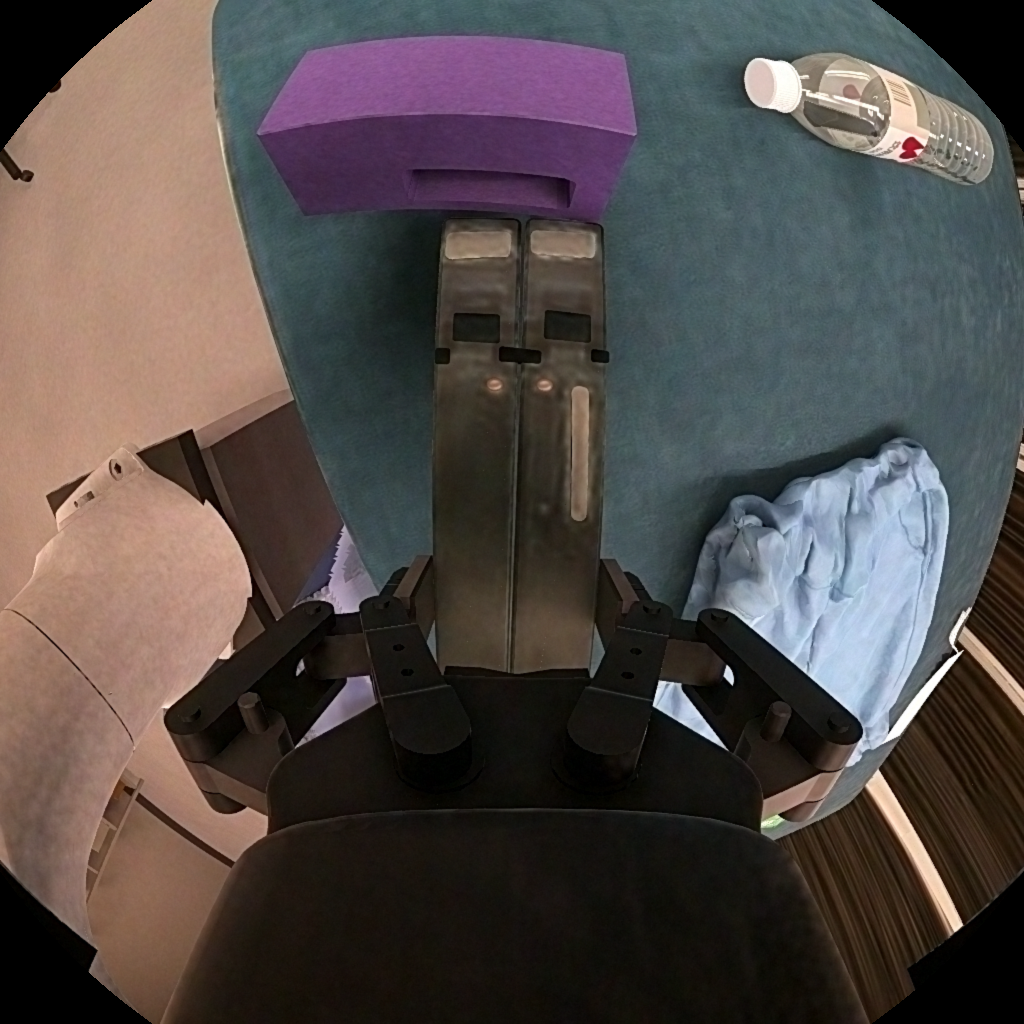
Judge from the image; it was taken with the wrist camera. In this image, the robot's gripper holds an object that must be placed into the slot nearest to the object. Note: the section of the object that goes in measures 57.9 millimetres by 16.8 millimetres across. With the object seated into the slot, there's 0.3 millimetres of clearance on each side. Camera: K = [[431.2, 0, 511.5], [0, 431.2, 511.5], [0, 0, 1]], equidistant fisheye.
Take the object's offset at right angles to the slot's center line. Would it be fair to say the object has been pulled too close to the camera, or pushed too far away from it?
pushed
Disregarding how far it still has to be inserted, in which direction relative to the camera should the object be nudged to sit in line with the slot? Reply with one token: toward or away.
toward
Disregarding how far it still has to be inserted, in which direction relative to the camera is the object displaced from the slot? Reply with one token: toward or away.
away
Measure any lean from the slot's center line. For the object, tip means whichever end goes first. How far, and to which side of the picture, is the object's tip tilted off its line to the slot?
3° to the left
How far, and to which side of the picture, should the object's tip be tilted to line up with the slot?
3° to the right
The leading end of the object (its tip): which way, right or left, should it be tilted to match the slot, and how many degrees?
Right, 3°
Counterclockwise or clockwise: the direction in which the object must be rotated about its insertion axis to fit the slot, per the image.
clockwise
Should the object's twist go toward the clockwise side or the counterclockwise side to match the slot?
clockwise
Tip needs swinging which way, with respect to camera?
Away from the camera.
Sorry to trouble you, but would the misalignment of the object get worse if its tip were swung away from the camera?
No
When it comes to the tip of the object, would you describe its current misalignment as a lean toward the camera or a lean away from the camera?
Toward
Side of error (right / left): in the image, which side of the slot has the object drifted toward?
Right
